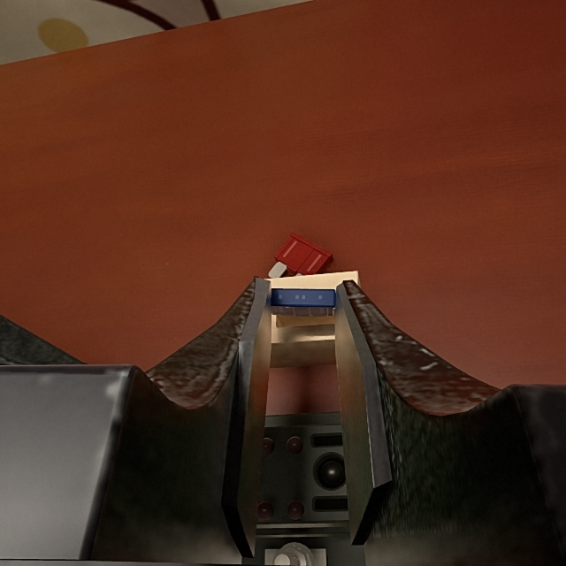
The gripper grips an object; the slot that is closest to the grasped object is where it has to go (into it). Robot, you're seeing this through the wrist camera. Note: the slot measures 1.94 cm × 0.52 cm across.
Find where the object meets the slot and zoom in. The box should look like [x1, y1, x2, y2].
[240, 230, 370, 360]
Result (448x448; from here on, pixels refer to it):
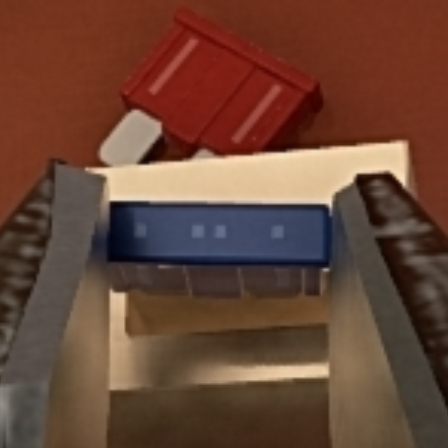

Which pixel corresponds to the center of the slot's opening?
[229, 304]

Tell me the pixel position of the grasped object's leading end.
[220, 293]

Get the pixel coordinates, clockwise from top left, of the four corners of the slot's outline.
[126, 286], [334, 270], [335, 322], [124, 337]

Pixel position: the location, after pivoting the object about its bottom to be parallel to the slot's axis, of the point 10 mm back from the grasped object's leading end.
[200, 244]

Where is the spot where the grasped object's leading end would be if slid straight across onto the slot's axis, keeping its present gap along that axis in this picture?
[224, 293]

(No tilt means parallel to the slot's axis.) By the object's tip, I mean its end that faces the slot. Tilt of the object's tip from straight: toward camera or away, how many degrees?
Away, 12°

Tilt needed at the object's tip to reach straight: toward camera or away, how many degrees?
Toward, 12°

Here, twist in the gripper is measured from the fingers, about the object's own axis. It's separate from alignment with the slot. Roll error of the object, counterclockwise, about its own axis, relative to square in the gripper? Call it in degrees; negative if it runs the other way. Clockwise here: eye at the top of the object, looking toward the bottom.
-1

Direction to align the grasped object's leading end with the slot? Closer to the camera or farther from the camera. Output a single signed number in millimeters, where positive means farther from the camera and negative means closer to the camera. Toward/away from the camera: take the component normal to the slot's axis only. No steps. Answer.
-0.1

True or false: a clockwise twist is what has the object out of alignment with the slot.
True

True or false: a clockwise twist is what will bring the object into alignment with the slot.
False

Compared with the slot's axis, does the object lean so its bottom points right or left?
left

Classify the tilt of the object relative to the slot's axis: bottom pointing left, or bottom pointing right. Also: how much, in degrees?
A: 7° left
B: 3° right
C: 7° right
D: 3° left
D
